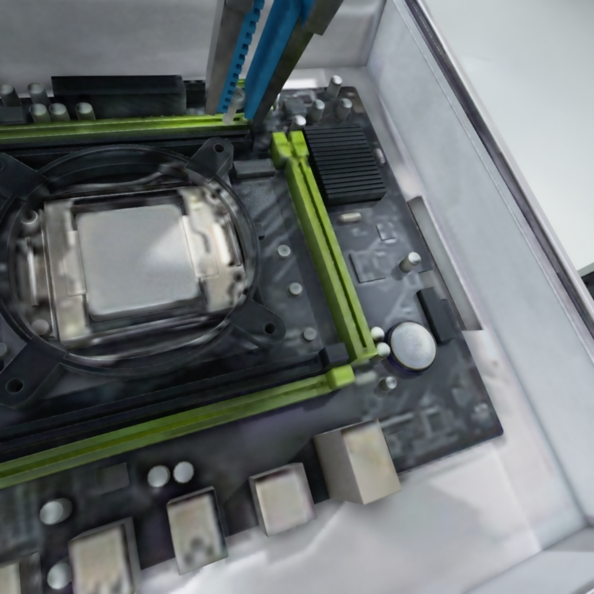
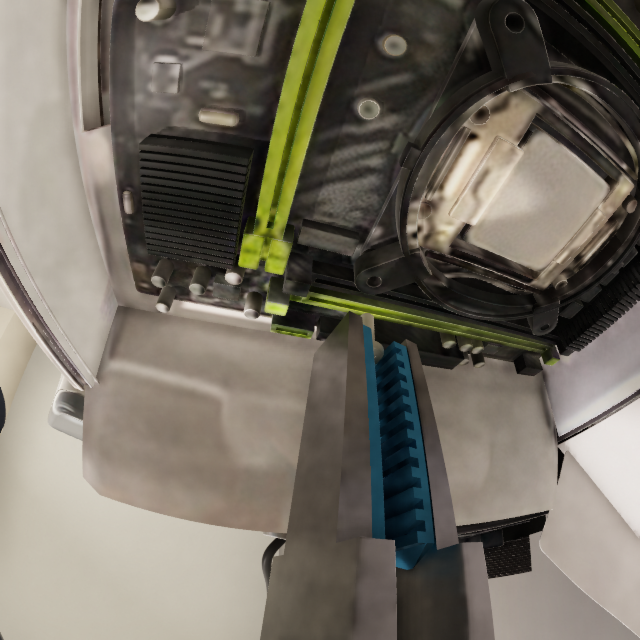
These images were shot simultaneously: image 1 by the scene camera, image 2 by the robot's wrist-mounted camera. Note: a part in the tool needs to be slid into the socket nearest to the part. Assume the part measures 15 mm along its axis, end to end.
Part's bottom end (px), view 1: [226, 121]
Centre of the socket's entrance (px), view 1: [219, 148]
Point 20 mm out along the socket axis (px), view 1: [222, 110]
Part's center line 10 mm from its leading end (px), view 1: [232, 103]
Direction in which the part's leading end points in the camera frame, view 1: [-0.36, 0.27, 0.89]
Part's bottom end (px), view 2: [366, 317]
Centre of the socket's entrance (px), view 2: [374, 282]
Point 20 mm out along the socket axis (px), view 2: [380, 337]
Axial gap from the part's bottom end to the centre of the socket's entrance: 12.7 mm
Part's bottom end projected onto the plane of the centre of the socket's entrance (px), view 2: [364, 283]
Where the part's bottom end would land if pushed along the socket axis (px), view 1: [224, 144]

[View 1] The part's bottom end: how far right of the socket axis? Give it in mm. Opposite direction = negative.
2.0

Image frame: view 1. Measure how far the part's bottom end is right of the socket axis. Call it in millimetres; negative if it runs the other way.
2.0
